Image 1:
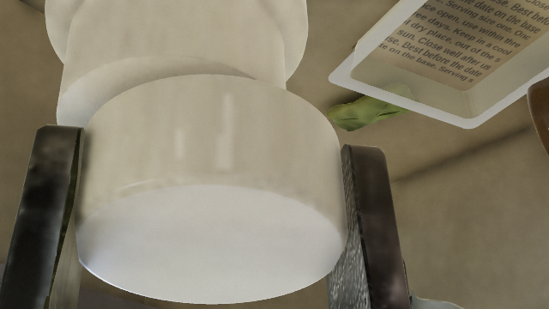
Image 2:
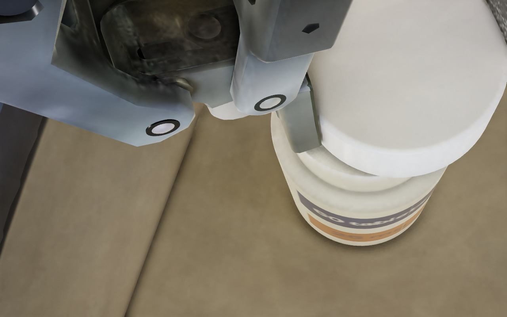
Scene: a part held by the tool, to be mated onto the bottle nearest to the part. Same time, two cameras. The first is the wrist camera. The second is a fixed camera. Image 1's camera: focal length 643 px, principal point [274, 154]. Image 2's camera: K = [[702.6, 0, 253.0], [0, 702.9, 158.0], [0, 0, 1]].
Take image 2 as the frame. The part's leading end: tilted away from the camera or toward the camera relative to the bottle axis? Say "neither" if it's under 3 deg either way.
neither

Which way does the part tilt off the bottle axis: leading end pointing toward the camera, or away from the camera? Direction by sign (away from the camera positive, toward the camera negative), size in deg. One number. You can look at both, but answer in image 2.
-1

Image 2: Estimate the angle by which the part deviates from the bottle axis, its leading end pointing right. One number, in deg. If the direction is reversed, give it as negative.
1

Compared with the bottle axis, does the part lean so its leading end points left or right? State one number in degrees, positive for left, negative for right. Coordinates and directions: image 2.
-1

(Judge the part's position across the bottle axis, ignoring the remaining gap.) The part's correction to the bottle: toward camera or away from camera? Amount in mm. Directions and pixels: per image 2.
Toward camera, 2 mm.

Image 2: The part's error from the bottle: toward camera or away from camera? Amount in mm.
Away from camera, 2 mm.

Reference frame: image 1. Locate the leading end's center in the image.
[213, 158]

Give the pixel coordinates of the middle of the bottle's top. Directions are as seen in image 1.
[175, 132]

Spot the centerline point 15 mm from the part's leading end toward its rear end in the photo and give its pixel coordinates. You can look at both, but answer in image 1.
[212, 233]

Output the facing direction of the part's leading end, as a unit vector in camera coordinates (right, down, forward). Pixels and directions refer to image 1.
[-0.03, -0.83, 0.56]

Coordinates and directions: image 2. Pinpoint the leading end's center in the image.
[395, 85]

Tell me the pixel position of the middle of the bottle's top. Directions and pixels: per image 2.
[364, 95]

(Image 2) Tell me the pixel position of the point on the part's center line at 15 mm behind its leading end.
[397, 59]

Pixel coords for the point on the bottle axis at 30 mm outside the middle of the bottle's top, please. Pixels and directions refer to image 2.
[367, 45]

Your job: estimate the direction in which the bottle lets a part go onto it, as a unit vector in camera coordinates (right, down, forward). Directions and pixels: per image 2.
[0.13, 0.25, 0.96]

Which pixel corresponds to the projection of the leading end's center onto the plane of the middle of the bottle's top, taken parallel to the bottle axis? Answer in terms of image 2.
[394, 91]

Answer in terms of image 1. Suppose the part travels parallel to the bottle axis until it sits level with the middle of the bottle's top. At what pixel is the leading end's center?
[214, 138]
